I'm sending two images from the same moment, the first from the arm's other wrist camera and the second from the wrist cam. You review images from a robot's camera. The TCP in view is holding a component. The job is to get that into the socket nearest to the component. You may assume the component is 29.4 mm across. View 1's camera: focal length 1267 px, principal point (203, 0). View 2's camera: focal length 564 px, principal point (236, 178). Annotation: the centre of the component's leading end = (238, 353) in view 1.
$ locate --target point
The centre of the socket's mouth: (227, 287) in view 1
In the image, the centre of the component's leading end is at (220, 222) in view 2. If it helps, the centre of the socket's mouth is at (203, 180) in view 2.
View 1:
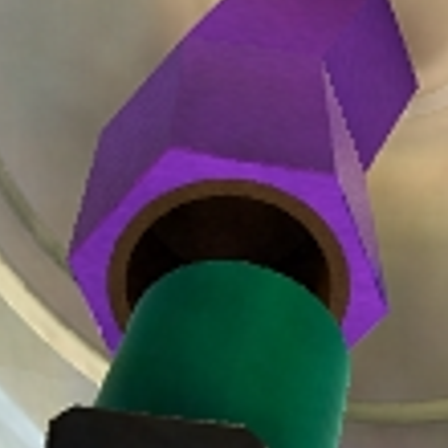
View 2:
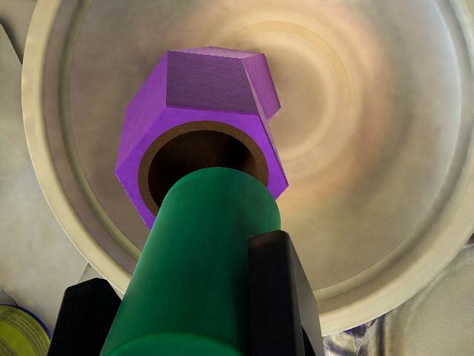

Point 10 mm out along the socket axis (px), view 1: (226, 326)
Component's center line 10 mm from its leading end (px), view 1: (222, 405)
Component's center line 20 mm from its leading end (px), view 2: (211, 267)
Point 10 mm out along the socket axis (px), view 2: (205, 199)
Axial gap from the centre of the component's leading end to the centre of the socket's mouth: 1.99 cm
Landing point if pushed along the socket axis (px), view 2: (215, 180)
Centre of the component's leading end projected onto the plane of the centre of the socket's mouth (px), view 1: (240, 272)
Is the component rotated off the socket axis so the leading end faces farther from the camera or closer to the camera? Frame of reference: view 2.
Farther
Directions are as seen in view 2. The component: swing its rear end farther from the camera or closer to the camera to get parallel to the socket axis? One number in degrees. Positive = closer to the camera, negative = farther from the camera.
-7
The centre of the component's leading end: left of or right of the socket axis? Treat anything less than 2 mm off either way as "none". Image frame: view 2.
Right
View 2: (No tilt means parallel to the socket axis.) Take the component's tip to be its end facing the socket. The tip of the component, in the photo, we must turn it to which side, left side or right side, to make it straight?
left
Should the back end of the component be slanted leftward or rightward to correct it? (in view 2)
It should be slanted rightward.
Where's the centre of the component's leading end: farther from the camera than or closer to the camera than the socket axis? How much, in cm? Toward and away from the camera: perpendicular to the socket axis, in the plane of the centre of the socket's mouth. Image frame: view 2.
0.04 cm farther
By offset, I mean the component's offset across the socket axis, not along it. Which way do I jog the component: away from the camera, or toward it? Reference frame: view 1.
away
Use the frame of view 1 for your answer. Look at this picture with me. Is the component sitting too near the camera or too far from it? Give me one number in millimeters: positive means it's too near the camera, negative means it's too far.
+2.6 mm
